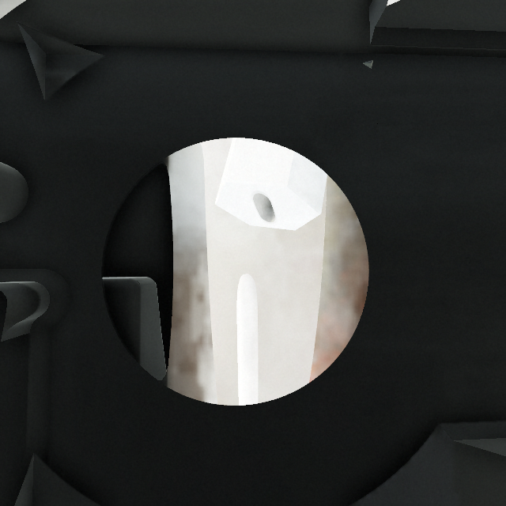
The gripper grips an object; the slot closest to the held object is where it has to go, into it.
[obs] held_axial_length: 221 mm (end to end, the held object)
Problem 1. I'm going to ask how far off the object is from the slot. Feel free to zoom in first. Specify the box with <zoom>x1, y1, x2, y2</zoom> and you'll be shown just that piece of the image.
<zoom>50, 140, 360, 450</zoom>
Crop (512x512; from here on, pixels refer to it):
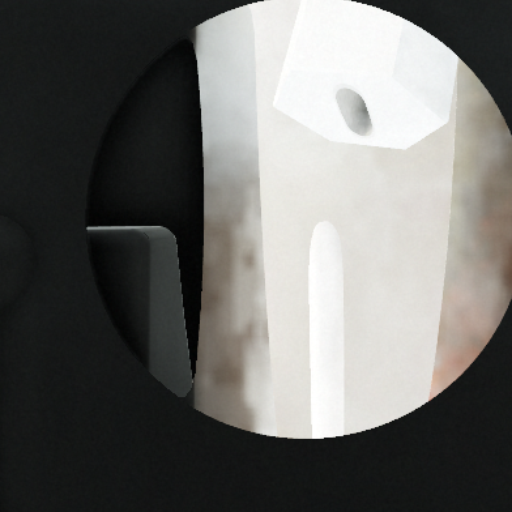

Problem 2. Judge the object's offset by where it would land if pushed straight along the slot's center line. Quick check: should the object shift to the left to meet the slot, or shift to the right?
It should shift to the right.

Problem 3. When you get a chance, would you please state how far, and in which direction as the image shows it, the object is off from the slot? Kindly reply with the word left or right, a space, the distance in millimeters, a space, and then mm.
left 1.1 mm

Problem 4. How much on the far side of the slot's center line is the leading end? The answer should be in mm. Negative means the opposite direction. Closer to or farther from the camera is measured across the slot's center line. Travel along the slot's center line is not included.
22.4

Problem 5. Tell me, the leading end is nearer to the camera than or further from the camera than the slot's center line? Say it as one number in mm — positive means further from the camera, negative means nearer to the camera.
22.4

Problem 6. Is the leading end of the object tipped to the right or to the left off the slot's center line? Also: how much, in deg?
left, 12.9°

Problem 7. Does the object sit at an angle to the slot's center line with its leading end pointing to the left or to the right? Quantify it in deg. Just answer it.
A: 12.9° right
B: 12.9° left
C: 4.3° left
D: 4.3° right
B

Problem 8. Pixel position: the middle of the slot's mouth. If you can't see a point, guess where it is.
[355, 114]

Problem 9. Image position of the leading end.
[326, 222]

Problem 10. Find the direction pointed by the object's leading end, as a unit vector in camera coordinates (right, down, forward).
[-0.02, -0.96, 0.27]

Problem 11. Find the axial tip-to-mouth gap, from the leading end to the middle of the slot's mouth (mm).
19.4 mm

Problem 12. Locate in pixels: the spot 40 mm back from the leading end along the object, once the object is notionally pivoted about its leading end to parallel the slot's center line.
[288, 394]

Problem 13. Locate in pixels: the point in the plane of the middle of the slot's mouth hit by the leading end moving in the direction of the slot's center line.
[342, 149]
